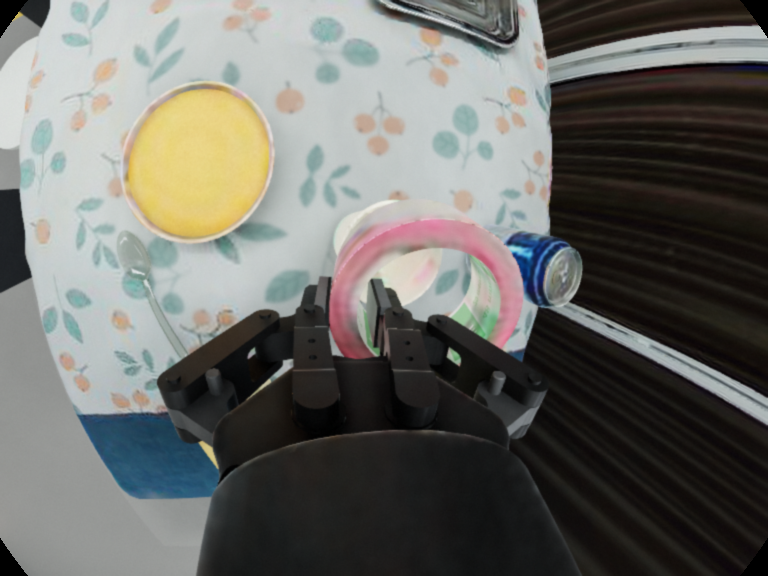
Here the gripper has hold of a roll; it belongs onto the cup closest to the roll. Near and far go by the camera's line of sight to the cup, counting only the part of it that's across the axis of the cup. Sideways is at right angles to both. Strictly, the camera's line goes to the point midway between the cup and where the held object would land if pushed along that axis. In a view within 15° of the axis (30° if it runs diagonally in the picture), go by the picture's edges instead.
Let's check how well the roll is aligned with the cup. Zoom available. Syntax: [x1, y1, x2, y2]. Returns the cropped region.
[280, 160, 510, 390]
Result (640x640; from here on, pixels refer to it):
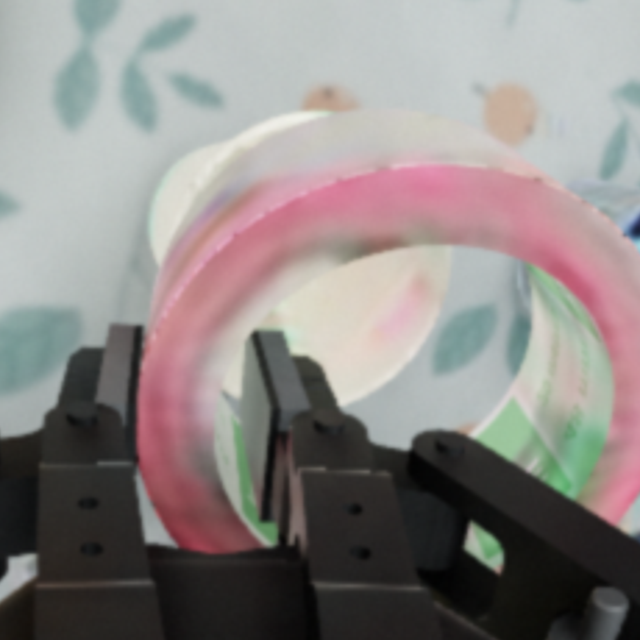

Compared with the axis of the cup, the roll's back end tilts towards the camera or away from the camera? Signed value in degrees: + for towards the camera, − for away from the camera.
7.4

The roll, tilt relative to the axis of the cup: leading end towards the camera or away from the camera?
Away

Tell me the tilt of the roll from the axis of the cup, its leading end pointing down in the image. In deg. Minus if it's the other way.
-15.3

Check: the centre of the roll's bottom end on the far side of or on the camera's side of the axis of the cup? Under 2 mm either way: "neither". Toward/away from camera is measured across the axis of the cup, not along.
Far side

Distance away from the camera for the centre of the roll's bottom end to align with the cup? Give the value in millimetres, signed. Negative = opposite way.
-11

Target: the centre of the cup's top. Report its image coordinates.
(319,266)

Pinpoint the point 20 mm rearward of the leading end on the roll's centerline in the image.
(394,375)

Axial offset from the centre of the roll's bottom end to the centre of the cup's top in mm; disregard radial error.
23 mm

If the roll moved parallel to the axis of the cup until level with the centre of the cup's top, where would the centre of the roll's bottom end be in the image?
(337,312)
